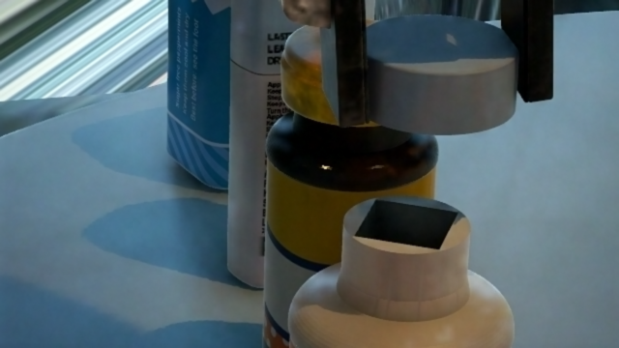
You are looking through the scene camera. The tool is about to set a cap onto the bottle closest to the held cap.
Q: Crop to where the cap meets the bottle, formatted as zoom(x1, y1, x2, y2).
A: zoom(260, 48, 560, 348)
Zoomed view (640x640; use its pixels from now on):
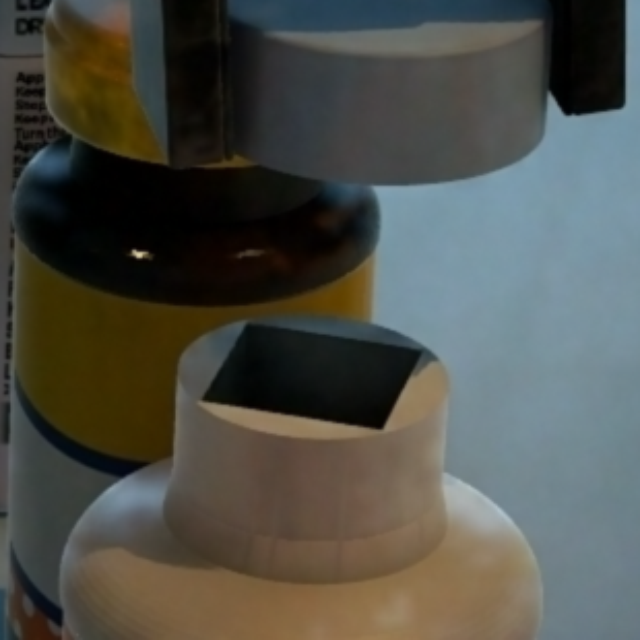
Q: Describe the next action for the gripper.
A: Shift the cap 4.8 mm to the left and 8.7 mm nearer to the camera. Then slide it straight on.
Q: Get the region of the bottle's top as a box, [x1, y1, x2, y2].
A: [178, 314, 448, 438]
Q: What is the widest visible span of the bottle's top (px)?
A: 270 px
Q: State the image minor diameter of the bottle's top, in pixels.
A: 123 px
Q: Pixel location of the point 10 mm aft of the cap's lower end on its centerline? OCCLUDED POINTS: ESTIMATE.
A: (375,34)
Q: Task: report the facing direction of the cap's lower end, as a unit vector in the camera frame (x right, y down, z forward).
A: [-0.03, 0.91, 0.41]
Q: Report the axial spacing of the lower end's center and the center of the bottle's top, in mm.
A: 28.7 mm
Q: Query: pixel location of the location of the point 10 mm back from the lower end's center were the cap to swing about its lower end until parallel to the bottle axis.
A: (376,35)
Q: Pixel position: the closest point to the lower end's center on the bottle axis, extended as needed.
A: (326,145)
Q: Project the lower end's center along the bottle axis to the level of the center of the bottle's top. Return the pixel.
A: (356,343)
